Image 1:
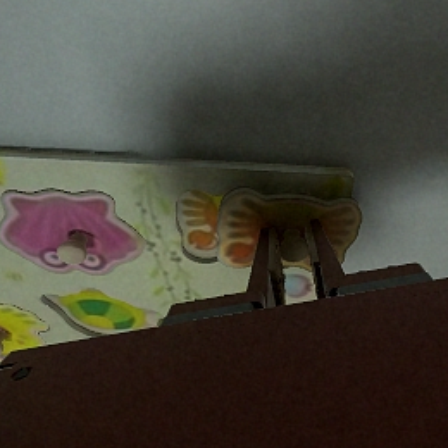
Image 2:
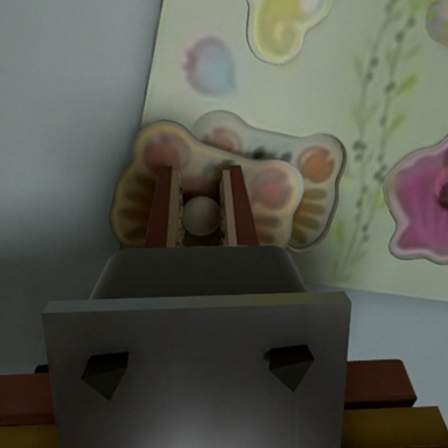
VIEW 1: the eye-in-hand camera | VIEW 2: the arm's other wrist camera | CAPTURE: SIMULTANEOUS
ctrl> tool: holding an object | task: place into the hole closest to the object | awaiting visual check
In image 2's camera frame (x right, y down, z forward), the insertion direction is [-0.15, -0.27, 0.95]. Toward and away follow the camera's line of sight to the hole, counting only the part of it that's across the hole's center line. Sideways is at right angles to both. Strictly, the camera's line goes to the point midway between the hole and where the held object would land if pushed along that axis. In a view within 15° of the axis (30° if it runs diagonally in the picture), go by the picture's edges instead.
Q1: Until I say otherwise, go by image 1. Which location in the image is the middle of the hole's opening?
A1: (243, 232)
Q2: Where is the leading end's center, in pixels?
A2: (286, 230)
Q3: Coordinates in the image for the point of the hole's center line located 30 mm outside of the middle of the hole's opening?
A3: (237, 286)
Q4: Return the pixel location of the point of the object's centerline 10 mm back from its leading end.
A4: (288, 247)
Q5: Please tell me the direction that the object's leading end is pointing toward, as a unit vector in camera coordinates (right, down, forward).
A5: [-0.08, -0.61, 0.79]
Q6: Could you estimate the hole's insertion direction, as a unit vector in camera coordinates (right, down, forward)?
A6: [0.02, -0.60, 0.80]
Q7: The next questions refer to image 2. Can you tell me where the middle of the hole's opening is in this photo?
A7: (262, 184)
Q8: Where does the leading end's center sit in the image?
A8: (207, 202)
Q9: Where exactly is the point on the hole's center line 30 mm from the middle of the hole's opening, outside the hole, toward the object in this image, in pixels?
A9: (286, 213)
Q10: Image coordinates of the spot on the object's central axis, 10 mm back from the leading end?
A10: (208, 211)
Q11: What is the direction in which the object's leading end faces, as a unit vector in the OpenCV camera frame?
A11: [-0.06, -0.24, 0.97]
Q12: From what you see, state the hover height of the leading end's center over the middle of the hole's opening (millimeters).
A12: 6
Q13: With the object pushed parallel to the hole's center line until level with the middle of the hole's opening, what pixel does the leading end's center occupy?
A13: (205, 197)
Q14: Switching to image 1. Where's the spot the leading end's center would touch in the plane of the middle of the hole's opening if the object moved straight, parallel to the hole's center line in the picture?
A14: (286, 221)
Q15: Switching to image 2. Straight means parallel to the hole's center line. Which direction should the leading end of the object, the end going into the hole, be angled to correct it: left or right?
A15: left
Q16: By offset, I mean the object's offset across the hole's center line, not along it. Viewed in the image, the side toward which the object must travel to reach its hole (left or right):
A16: Right
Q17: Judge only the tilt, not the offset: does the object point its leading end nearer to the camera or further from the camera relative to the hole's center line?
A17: further
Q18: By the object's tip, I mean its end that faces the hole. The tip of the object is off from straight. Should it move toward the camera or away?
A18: toward
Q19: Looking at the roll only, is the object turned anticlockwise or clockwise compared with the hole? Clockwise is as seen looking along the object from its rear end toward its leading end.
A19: clockwise
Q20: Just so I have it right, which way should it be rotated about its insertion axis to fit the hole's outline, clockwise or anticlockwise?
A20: Anticlockwise
